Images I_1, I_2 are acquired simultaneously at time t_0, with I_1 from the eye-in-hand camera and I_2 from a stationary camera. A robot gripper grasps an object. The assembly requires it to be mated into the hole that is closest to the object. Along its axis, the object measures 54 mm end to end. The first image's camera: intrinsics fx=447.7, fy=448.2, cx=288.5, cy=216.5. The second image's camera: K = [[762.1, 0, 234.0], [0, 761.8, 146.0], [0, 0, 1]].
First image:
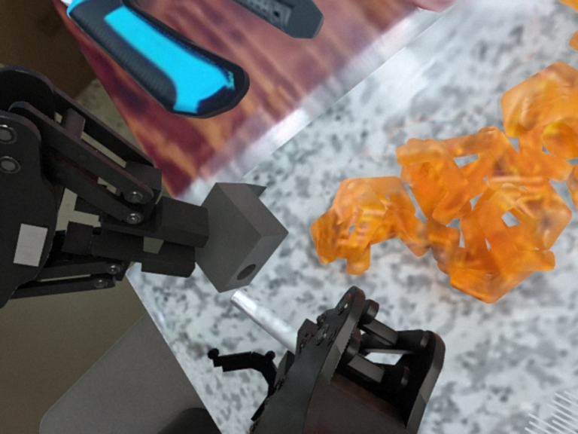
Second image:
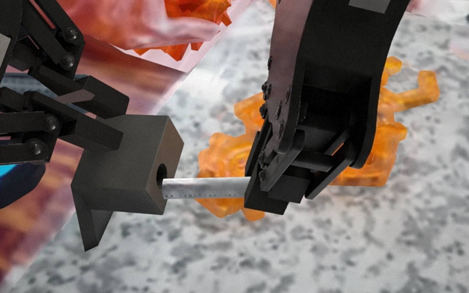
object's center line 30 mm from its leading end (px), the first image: (291, 339)
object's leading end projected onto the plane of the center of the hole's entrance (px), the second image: (151, 188)
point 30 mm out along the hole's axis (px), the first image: (289, 325)
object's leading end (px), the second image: (164, 189)
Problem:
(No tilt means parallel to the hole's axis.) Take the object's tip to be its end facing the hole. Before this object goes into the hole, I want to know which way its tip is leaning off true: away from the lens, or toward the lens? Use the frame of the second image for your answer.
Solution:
Toward the lens
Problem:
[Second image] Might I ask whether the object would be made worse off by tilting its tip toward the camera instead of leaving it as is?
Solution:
Yes
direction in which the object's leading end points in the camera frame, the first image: [-0.78, -0.53, 0.32]
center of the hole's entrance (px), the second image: (161, 176)
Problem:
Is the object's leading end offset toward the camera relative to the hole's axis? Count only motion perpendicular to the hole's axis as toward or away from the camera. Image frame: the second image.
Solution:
yes
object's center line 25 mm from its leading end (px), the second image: (229, 187)
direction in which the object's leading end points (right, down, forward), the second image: [-0.99, 0.03, 0.12]
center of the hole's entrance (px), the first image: (246, 272)
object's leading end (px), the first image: (236, 296)
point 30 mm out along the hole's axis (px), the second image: (233, 180)
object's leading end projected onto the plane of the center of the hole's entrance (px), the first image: (229, 286)
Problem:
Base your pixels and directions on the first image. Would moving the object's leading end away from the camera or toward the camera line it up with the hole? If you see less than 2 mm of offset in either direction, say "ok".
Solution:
ok
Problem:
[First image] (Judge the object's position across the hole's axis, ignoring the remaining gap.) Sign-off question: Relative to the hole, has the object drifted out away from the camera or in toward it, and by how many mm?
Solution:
Out away from the camera, 1.0 mm
